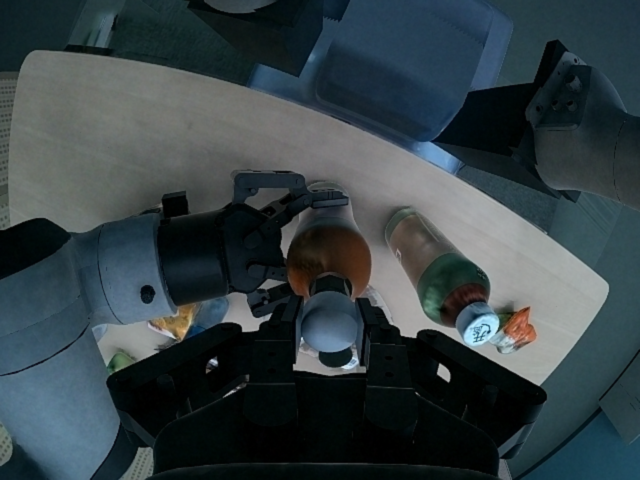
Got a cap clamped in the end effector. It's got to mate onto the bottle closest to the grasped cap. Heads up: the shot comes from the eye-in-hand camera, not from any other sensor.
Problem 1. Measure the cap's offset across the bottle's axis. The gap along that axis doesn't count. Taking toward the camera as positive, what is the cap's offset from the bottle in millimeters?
2.9 mm
